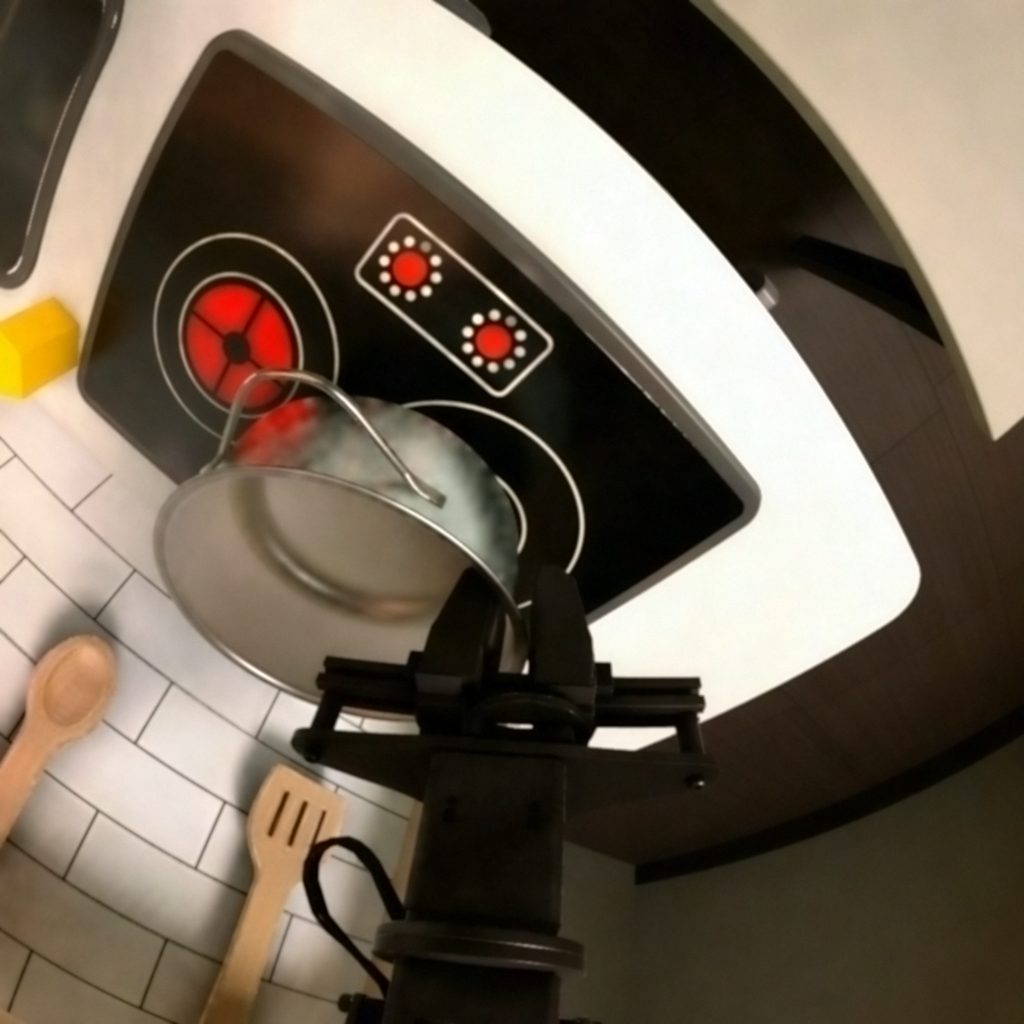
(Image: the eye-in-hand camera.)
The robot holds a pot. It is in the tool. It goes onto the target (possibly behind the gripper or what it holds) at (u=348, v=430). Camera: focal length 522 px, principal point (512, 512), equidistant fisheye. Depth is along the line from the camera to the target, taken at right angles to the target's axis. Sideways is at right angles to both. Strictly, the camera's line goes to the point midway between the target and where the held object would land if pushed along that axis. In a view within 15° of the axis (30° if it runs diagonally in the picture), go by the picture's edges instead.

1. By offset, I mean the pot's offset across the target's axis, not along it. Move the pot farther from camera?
No
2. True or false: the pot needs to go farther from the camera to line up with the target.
False
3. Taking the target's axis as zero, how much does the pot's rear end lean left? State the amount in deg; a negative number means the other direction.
-5
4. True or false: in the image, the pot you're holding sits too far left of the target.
False
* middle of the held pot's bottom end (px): (372, 514)
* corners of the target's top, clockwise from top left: (220, 44), (750, 510), (464, 686), (81, 389)
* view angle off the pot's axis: 46 degrees
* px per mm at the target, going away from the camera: 2.1
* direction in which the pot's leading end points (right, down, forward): [0.09, -0.66, 0.75]
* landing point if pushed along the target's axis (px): (391, 483)
